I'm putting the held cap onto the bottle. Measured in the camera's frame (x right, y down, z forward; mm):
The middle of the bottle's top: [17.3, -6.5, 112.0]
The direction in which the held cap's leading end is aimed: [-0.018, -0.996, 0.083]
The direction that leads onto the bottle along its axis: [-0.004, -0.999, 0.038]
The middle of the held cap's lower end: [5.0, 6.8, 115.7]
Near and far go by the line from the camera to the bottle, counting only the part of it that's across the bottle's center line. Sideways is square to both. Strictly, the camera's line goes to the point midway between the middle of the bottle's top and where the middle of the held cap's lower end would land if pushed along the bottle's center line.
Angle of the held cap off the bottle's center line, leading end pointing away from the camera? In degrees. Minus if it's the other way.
2
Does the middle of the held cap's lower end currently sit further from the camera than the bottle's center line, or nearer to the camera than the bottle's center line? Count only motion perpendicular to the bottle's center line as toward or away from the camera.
further
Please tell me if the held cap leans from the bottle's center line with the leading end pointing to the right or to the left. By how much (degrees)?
left, 1°
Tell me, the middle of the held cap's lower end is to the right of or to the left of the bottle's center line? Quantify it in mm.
left, 13 mm
